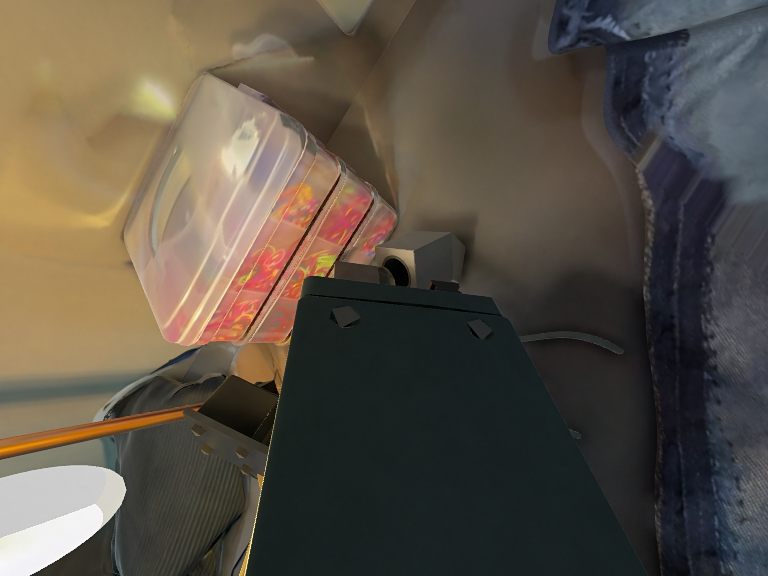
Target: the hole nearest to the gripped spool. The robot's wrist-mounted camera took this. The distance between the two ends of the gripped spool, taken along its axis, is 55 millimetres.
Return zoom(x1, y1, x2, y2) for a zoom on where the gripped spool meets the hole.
zoom(340, 230, 440, 330)
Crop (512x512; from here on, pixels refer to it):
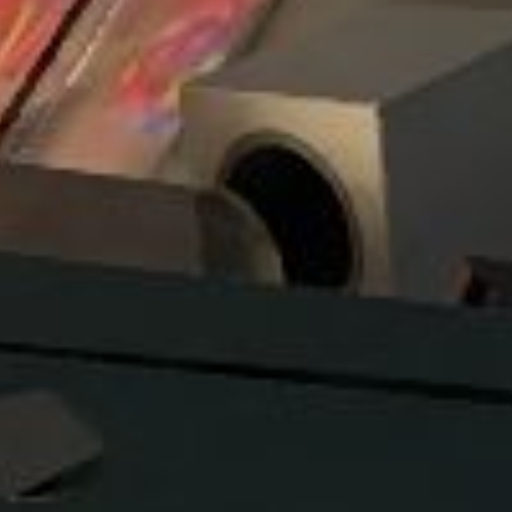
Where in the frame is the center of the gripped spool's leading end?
(225, 263)
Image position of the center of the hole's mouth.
(285, 230)
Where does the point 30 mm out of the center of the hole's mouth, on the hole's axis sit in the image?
(115, 323)
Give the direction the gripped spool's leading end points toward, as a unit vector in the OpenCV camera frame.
[0.66, -0.38, 0.64]
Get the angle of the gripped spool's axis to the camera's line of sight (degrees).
49.3
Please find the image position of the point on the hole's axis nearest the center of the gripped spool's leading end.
(251, 249)
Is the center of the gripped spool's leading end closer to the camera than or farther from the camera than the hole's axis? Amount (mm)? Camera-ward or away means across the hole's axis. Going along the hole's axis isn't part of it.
5 mm farther
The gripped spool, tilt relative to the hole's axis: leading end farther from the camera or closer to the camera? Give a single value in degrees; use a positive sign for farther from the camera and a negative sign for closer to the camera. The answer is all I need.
-1.3
